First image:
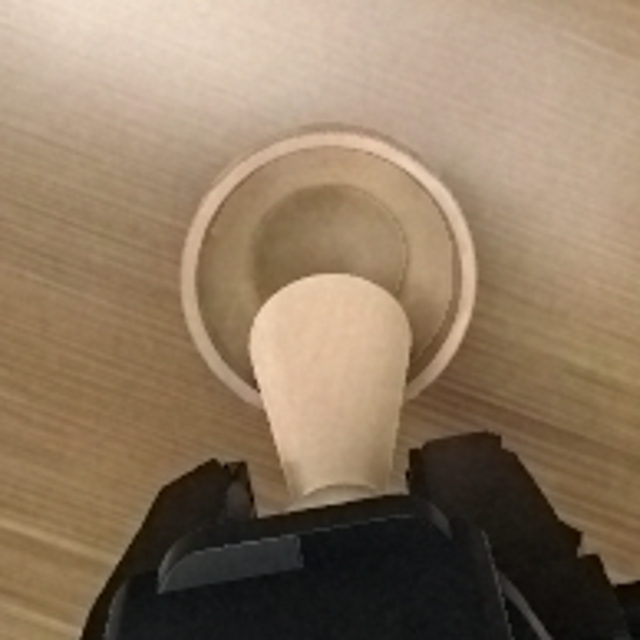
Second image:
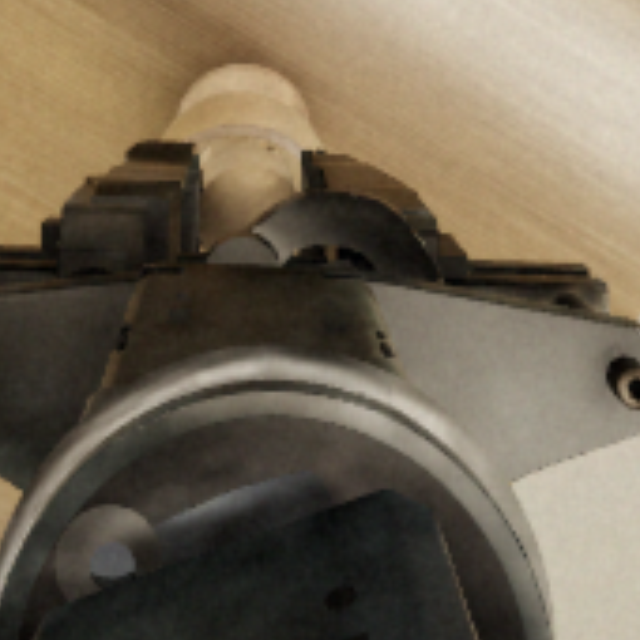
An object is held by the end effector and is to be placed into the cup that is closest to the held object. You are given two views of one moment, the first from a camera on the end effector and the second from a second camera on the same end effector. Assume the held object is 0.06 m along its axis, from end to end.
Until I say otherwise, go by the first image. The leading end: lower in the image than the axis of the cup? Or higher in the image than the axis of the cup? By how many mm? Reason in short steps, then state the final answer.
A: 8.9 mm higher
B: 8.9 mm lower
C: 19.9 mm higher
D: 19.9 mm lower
Leading end at [330, 342], cup at [330, 278]
Gap along the axis ≈ 7.0 mm
Pushed straight in, it lands at [330, 333]
Its miss has a component of 55.0 px down in the image
Scale that way ≈ 6.21 px/mm
Offset = 55.0 / 6.21 = 8.9 mm
Answer: B
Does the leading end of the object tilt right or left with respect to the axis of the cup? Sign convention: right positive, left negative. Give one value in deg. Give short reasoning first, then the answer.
Leading end at [330, 342]
30 mm back along its center line: [338, 466]
If it were straight, that would be at [332, 385]
The difference has a component of 5.4 px right
At about 7.47 px/mm, that's 5.4 / 7.47 = 0.7 mm
Its rear end leans asin(0.7 / 30) = 1° that way, so its leading end points left
Answer: -1
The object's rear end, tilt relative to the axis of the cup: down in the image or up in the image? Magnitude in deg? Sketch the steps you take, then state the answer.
Leading end at [330, 342]
30 mm back along its center line: [338, 466]
If it were straight, that would be at [332, 385]
The difference has a component of 85.4 px down in the image
At about 7.39 px/mm, that's 85.4 / 7.39 = 11.6 mm
Its rear end leans asin(11.6 / 30) = 23° that way, so its leading end points up in the image
Answer: 23° down
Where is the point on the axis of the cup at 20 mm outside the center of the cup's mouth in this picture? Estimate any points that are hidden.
[331, 298]
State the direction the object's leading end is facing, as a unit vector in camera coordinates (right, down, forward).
[-0.11, -0.41, 0.90]
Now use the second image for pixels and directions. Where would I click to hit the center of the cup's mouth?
[238, 215]
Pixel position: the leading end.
[244, 195]
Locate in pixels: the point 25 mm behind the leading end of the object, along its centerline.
[246, 205]
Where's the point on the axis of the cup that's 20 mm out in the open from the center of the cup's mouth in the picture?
[236, 258]
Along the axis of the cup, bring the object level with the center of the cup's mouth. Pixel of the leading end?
[244, 182]
